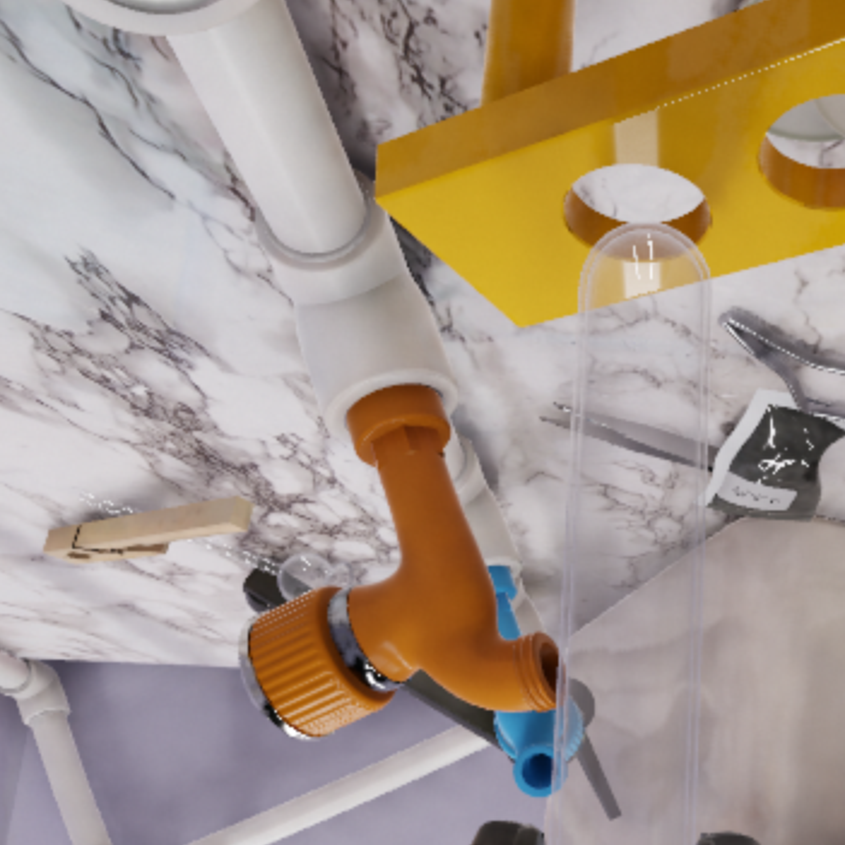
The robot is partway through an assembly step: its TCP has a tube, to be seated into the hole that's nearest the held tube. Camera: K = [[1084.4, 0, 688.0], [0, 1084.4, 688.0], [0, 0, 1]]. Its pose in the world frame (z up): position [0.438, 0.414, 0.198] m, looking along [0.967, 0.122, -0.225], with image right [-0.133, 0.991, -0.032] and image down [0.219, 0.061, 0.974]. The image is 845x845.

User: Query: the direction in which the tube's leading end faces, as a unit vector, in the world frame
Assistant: [-0.07, -0.01, -1.00]
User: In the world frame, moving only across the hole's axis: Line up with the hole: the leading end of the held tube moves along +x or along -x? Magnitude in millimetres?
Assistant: +x, 3.1 mm
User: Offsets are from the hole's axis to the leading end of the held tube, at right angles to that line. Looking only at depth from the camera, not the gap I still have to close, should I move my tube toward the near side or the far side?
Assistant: Toward the far side.
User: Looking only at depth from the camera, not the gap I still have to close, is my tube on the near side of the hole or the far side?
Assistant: It's on the near side.
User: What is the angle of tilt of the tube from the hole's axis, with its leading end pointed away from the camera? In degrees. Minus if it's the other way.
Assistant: -4
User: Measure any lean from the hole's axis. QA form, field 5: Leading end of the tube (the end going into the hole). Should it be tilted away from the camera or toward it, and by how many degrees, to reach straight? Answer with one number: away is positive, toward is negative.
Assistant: 4°
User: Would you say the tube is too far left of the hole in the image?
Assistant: No
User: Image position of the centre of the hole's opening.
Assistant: [637, 216]
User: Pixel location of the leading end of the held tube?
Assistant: [648, 232]
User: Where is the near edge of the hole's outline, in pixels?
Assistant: [639, 165]
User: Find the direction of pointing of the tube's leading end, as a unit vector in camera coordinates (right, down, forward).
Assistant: [0.03, -0.99, 0.16]
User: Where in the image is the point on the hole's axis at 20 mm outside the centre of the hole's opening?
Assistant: [631, 335]
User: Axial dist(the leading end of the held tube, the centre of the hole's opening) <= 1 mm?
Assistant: No
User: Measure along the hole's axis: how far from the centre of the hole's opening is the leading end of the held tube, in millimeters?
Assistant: 4.7 mm
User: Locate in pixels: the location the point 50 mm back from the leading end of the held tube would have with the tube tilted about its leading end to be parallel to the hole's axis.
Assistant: [633, 552]
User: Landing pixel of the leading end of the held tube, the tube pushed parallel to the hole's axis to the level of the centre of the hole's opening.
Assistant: [649, 204]
